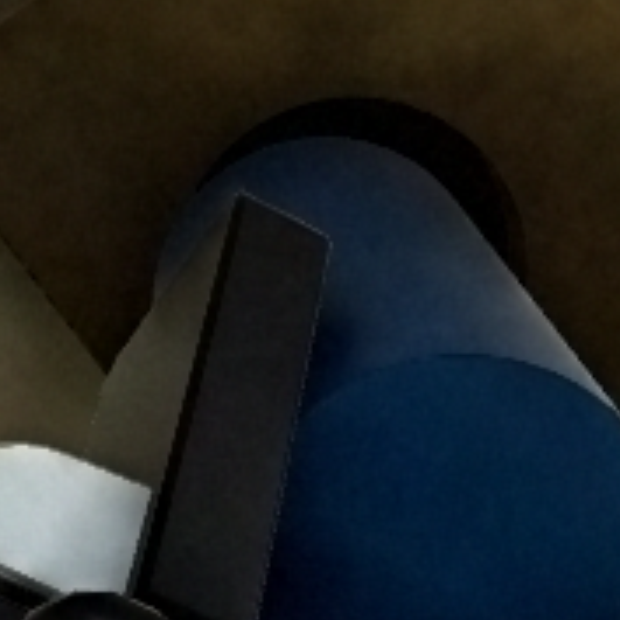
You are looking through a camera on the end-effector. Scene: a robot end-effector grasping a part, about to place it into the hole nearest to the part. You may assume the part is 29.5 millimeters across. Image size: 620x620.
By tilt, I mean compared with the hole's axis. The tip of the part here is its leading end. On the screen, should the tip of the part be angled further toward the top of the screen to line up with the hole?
No
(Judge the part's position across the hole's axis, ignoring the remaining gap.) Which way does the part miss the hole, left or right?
left
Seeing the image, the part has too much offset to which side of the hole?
The left
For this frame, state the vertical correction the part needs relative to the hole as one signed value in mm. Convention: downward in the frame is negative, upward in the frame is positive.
+1.3 mm
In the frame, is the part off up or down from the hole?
down
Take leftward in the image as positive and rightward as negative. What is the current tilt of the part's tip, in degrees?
2°
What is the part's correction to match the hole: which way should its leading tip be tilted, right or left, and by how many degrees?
Right, 2 degrees
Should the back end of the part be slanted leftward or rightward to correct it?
It should be slanted leftward.
